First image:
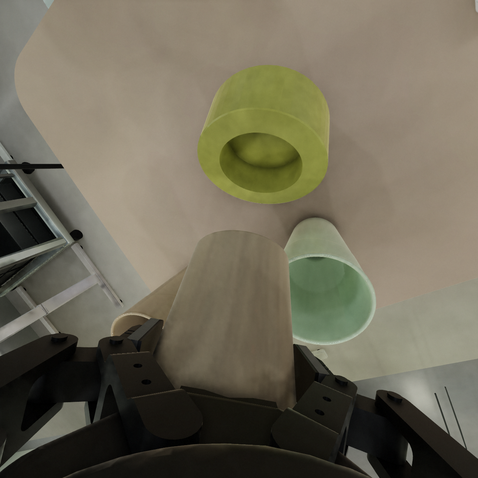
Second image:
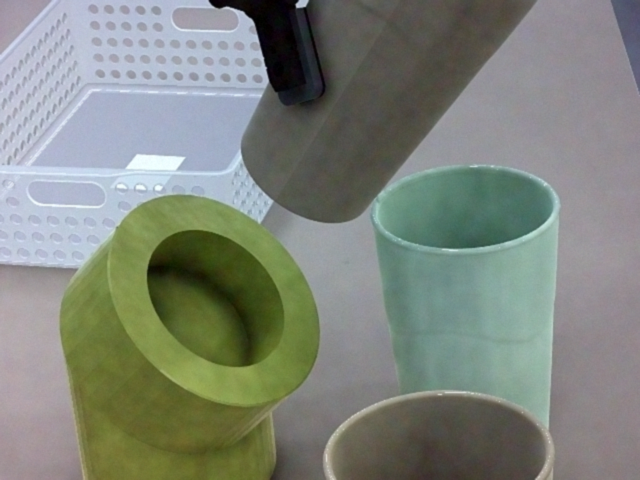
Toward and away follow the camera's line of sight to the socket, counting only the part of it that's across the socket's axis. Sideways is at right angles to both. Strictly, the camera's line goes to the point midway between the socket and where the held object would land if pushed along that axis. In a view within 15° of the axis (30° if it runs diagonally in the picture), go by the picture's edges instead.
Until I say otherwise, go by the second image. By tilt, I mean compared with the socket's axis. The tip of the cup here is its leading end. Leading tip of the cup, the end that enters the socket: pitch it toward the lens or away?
Away
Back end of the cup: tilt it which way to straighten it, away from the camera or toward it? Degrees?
Toward the camera, 5°
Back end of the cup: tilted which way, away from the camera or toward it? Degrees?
Away from the camera, 5°
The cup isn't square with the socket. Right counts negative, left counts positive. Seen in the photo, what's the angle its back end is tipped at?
9°
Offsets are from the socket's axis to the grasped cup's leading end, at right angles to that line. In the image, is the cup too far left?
Yes
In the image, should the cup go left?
No
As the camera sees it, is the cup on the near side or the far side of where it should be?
the far side
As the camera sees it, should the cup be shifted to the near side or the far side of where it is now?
the near side
